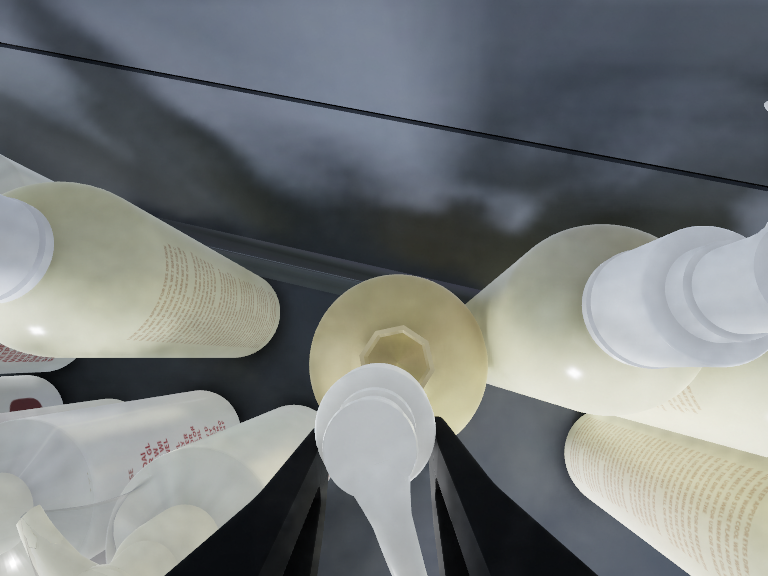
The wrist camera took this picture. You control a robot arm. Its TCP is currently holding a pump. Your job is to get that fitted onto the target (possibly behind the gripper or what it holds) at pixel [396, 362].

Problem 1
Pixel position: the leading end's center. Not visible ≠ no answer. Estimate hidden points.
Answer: (378, 415)

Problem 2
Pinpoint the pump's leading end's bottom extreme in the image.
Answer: (378, 470)

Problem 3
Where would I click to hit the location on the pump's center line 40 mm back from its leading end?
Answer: (369, 449)

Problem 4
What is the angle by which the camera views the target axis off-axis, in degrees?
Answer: 1°

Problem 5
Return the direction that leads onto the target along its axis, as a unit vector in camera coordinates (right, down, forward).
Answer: [0.05, 0.17, 0.98]

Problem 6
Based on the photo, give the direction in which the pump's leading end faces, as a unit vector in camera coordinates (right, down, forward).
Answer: [0.03, 0.16, 0.99]

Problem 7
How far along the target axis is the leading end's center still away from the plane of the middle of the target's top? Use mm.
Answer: Unclear from nearly end-on: about 0 to 13 mm. A side view would settle it.

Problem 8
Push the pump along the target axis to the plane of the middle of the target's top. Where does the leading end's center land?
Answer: (380, 410)

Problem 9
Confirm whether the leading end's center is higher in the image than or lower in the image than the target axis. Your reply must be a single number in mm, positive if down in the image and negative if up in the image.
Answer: 14.6

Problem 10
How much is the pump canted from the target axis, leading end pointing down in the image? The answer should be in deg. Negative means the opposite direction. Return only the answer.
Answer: -1
